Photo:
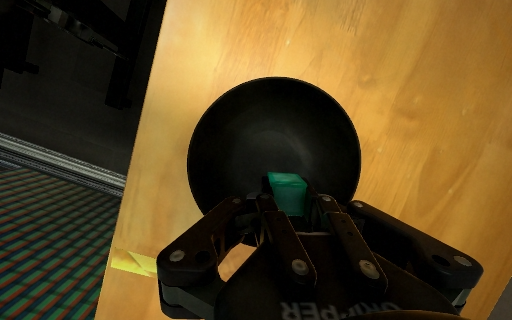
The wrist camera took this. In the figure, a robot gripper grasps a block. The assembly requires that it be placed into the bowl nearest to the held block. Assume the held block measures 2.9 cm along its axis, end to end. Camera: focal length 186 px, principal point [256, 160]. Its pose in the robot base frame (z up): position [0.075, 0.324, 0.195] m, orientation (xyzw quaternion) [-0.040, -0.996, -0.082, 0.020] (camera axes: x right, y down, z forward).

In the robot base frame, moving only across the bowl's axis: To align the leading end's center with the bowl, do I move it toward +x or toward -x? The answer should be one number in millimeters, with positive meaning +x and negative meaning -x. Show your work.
Move to the right ≈ -3.3 mm, along [-1.00, 0.08, 0.00]
Move toward the bottom of the picture ≈ -14.4 mm, along [0.08, 1.00, 0.00]
x: -3.3 × -1.0 + -14.4 × 0.08 = 2.1 mm
Answer: 2.1
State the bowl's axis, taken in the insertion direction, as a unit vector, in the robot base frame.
[0.00, 0.00, -1.00]
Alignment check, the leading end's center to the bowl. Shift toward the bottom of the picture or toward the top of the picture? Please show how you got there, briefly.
Leading end at [280, 186], bowl at [276, 169]
Gap along the axis ≈ 10.3 mm
Pushed straight in, it lands at [279, 183]
Its miss has a component of 14.3 px toward the bottom of the picture
Scale that way ≈ 0.99 px/mm
Offset = 14.3 / 0.99 = 14.4 mm
Answer: Up
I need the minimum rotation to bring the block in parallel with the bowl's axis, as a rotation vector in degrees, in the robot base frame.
[2, 0, 0]
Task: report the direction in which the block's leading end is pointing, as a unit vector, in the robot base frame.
[0.00, -0.04, -1.00]
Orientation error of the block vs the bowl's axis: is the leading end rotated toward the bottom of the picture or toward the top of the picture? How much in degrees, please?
Up, 2°
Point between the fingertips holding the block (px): [282, 186]
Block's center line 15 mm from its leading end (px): [284, 192]
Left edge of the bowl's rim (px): [189, 170]
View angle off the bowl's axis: 15°
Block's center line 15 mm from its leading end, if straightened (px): [284, 192]
